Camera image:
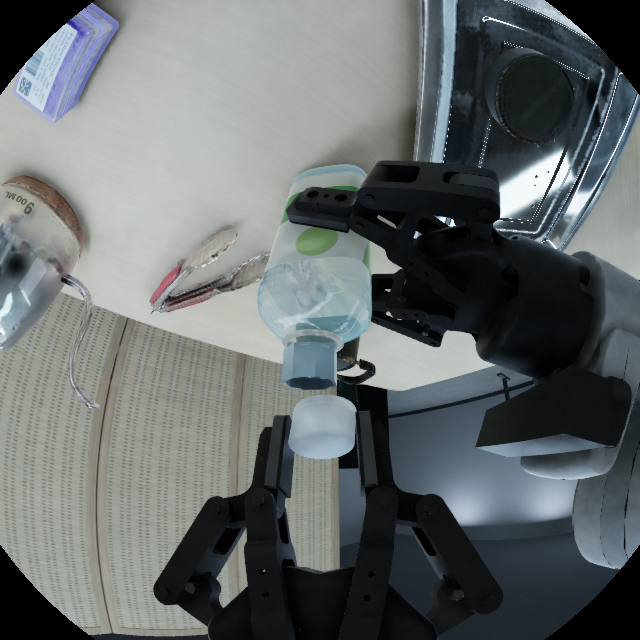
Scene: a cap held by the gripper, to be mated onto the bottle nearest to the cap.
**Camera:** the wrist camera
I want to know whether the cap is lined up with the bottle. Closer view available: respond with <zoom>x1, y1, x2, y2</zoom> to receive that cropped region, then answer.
<zoom>260, 360, 380, 480</zoom>
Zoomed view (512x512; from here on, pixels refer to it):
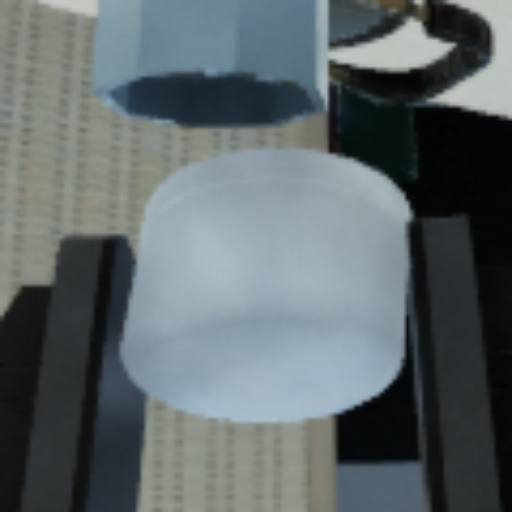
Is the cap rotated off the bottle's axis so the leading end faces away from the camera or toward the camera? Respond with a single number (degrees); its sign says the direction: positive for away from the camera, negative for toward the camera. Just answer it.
24
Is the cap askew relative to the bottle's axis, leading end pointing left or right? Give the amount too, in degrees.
0°
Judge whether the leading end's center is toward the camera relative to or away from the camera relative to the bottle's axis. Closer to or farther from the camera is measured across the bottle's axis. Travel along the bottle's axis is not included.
Away
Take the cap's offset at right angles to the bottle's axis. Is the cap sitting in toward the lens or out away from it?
out
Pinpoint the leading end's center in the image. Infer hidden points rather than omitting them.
x=277, y=223
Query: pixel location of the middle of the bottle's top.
x=212, y=102
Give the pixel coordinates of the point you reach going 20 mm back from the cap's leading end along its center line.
x=276, y=372
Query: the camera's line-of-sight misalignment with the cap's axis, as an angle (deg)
58°
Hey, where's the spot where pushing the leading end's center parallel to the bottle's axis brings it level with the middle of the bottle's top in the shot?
x=279, y=125
